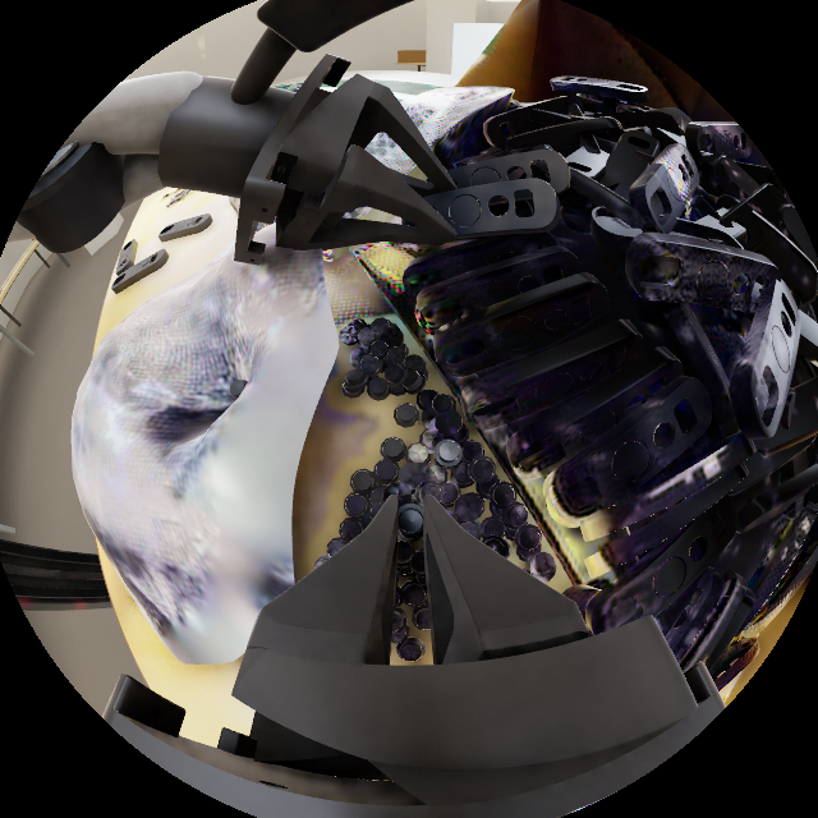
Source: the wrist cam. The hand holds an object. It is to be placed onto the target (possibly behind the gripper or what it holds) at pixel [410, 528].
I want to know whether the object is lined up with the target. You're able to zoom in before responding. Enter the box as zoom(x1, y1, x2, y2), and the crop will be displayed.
zoom(350, 460, 480, 590)
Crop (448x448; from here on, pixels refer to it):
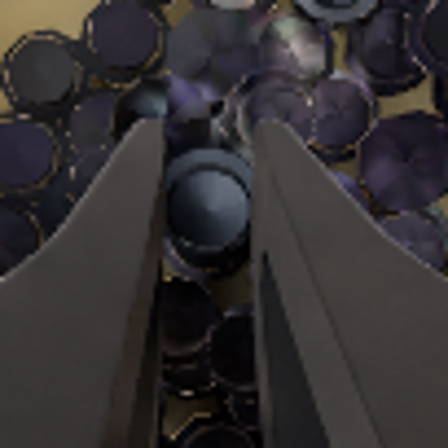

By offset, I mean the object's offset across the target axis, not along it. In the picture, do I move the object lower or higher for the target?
Move it lower in the picture.

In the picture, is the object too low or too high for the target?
It's too high in the picture.

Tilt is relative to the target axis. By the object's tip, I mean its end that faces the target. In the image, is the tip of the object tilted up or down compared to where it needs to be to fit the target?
up

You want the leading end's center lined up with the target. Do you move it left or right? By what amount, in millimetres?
Left, 0.1 mm

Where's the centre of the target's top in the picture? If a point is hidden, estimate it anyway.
(207, 234)

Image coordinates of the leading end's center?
(207, 200)

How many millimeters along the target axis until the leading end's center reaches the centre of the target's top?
Can't tell exactly from nearly end-on: probably 2 to 17 mm. A look from the side would help.

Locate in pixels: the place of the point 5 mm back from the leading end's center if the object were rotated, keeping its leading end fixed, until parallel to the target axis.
(207, 198)

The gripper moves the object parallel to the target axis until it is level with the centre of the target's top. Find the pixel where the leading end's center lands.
(207, 203)

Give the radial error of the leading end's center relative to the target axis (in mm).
4.2 mm
